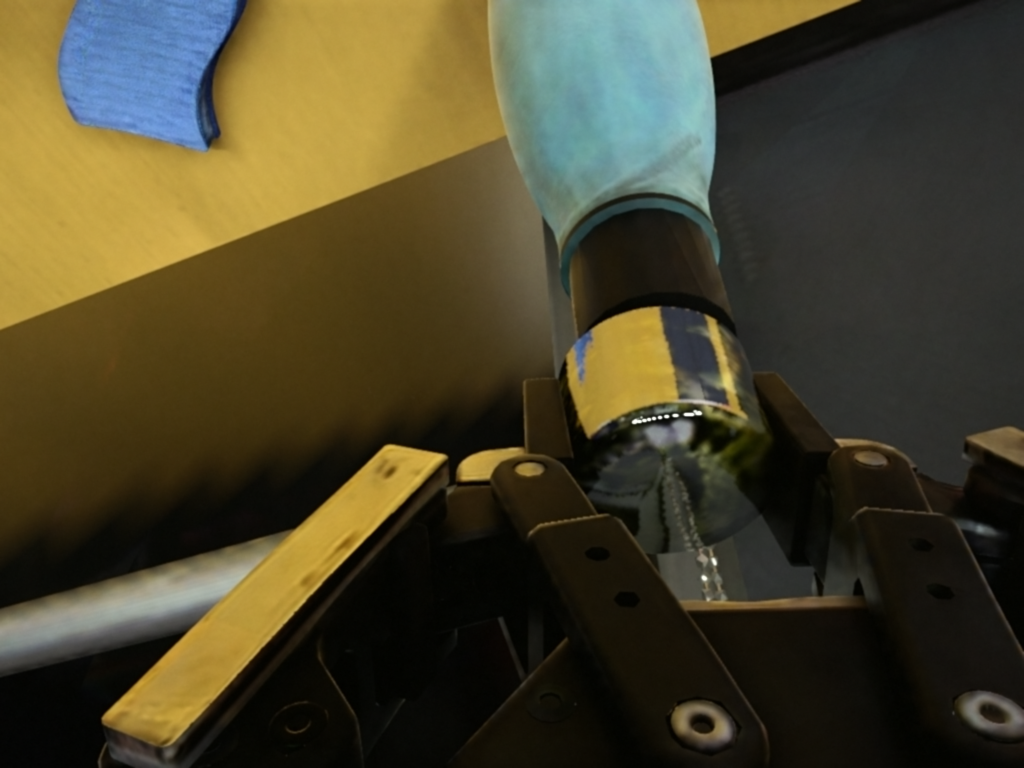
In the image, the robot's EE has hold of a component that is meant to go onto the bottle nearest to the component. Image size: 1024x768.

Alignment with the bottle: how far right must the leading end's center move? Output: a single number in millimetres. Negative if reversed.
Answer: 2.4
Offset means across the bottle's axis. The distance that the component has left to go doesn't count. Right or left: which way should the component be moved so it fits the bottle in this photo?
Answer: right
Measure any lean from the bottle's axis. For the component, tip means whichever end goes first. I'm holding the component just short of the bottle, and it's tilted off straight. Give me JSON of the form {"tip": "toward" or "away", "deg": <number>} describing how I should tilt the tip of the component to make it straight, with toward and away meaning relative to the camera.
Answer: {"tip": "toward", "deg": 7}
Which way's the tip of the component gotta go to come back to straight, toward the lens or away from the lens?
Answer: Toward
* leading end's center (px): [651, 382]
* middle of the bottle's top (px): [657, 352]
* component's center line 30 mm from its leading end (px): [672, 491]
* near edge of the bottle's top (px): [646, 293]
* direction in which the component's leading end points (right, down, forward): [0.01, -0.65, 0.76]
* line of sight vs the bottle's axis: 46 degrees
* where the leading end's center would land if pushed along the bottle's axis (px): [646, 355]
